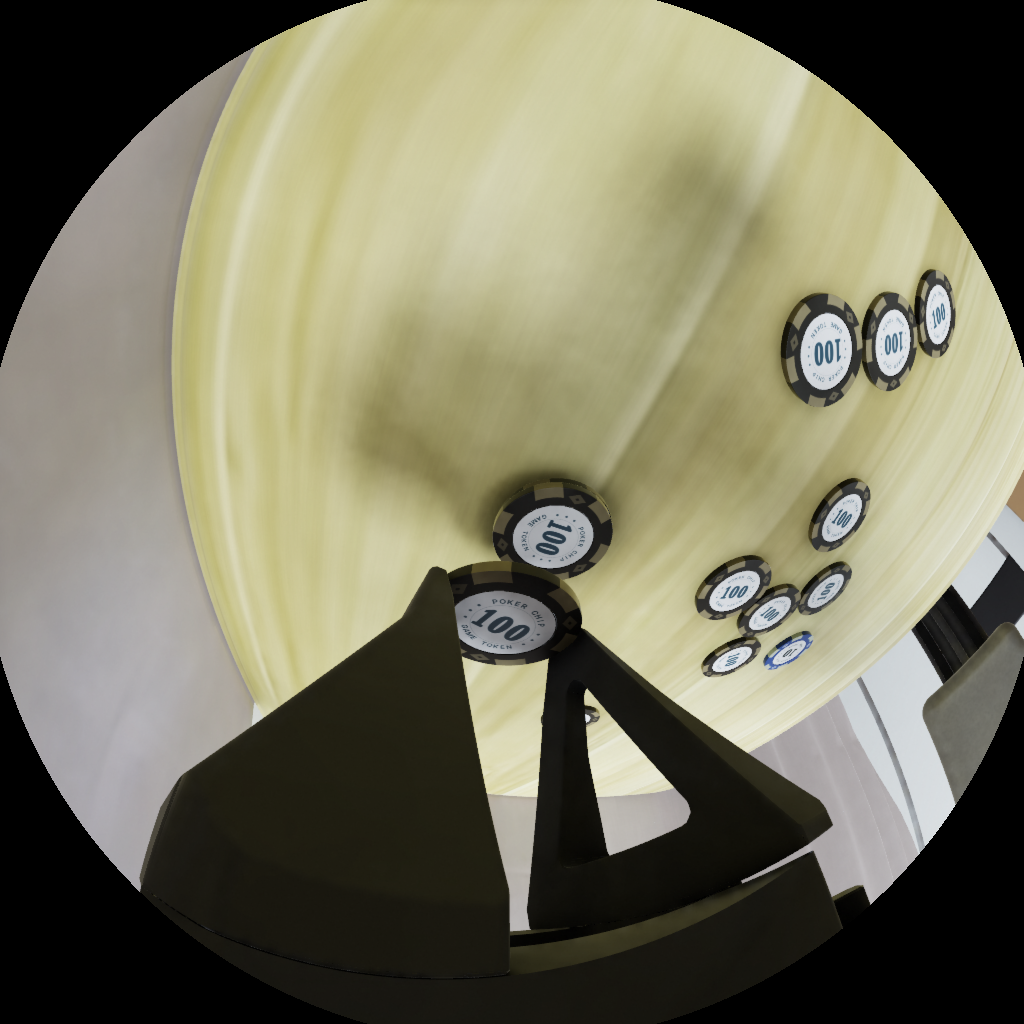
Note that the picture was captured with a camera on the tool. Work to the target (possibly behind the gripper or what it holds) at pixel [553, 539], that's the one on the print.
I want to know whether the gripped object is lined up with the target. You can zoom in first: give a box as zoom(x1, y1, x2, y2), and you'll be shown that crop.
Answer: zoom(310, 410, 670, 770)
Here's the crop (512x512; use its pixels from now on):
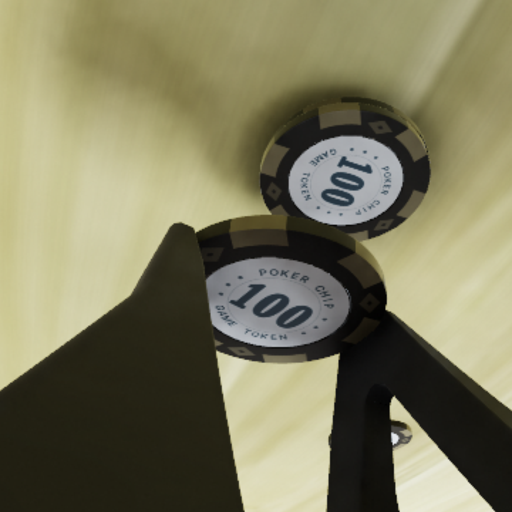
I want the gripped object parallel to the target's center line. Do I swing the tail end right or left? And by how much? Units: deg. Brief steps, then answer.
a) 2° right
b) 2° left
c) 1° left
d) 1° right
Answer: Leading end at (274,293)
10 mm back along its center line: (271,339)
If it were straight, that would be at (273,338)
The difference has a component of 1.9 px left
At about 5.88 px/mm, that's 1.9 / 5.88 = 0.3 mm
Its tail end leans asin(0.3 / 10) = 2° that way, so its leading end points right
Final answer: a
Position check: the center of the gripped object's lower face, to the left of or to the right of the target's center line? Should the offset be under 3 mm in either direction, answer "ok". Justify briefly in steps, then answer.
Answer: Leading end at (274,293), target at (346,183)
Gap along the axis ≈ 33.4 mm
Pushed straight on, it lands at (278,178)
Its miss has a component of 67.8 px left
Scale that way ≈ 4.33 px/mm
Offset = 67.8 / 4.33 = 15.7 mm
Final answer: Left
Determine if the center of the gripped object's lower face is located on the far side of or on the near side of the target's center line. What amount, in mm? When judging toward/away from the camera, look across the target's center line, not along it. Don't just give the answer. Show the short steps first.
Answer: Leading end at (274,293), target at (346,183)
Gap along the axis ≈ 33.4 mm
Pushed straight on, it lands at (278,178)
Its miss has a component of 8.7 px to the near side
Scale that way ≈ 3.35 px/mm
Offset = 8.7 / 3.35 = 2.6 mm
Final answer: Near side, 2.6 mm
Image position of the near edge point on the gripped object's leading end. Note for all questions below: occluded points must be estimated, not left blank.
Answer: (263,213)
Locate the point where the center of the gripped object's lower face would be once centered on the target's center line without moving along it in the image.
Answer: (360,297)
